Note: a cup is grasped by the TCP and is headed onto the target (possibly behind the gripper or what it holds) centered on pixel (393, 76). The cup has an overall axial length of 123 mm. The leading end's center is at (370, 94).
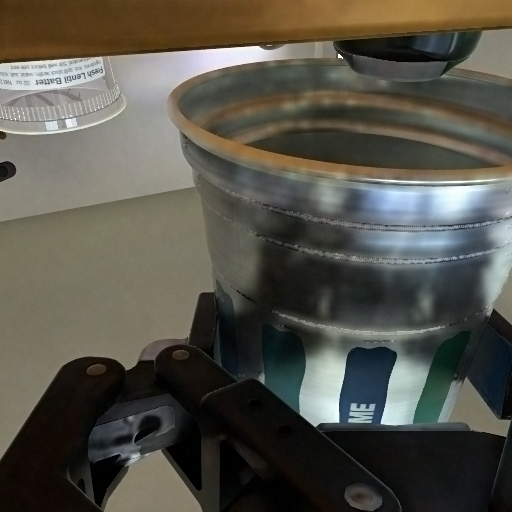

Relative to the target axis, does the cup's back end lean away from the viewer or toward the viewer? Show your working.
Leading end at (370, 94)
50 mm back along its center line: (347, 270)
If it were straight, that would be at (349, 263)
The difference has a component of 7.9 px toward the viewer
At about 2.04 px/mm, that's 7.9 / 2.04 = 3.9 mm
Its back end leans asin(3.9 / 50) = 4° that way, so its leading end points away from the viewer
Answer: toward
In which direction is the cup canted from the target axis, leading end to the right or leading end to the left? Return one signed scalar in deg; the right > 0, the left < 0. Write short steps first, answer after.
Leading end at (370, 94)
50 mm back along its center line: (347, 270)
If it were straight, that would be at (349, 263)
The difference has a component of 1.5 px to the left
At about 3.47 px/mm, that's 1.5 / 3.47 = 0.4 mm
Its back end leans asin(0.4 / 50) = 0° that way
Answer: 0
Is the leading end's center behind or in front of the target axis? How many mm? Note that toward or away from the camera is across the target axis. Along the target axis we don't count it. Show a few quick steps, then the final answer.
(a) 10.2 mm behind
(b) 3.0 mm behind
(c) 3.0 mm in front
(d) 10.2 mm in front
Leading end at (370, 94), target at (393, 76)
Gap along the axis ≈ 5.5 mm
Pushed straight on, it lands at (373, 71)
Its miss has a component of 3.8 px away from the viewer
Scale that way ≈ 1.27 px/mm
Offset = 3.8 / 1.27 = 3.0 mm
Answer: b
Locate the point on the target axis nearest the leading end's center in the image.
(390, 100)
